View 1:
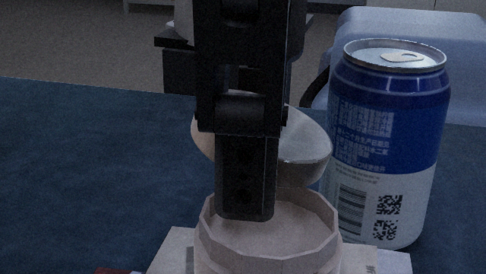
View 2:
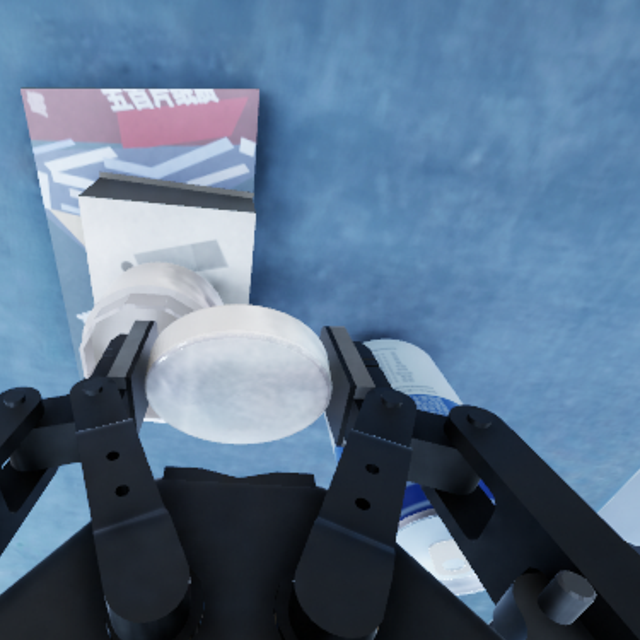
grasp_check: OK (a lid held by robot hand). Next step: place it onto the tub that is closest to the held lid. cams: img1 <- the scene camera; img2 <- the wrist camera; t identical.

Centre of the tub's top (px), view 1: [269, 213]
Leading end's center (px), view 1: [257, 147]
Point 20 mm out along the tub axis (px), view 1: [272, 166]
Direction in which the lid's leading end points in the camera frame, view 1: [-0.31, 0.85, 0.44]
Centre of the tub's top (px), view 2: [148, 367]
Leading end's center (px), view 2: [236, 368]
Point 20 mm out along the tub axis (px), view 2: [136, 400]
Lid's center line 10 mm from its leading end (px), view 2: [236, 392]
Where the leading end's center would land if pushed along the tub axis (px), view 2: [237, 352]
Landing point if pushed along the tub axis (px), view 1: [256, 169]
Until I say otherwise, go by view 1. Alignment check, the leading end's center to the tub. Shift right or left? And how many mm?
6.2 mm right
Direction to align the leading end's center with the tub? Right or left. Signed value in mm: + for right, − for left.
+6.2
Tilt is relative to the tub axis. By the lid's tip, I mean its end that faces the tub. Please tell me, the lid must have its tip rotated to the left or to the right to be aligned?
To the right.
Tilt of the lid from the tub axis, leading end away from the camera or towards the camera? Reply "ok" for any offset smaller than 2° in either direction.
ok
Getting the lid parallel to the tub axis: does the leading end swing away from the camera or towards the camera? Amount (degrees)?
0°
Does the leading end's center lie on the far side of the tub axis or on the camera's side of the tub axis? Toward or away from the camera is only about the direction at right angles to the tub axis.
Far side
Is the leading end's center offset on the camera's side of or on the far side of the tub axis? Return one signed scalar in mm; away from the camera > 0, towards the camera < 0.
+33.1
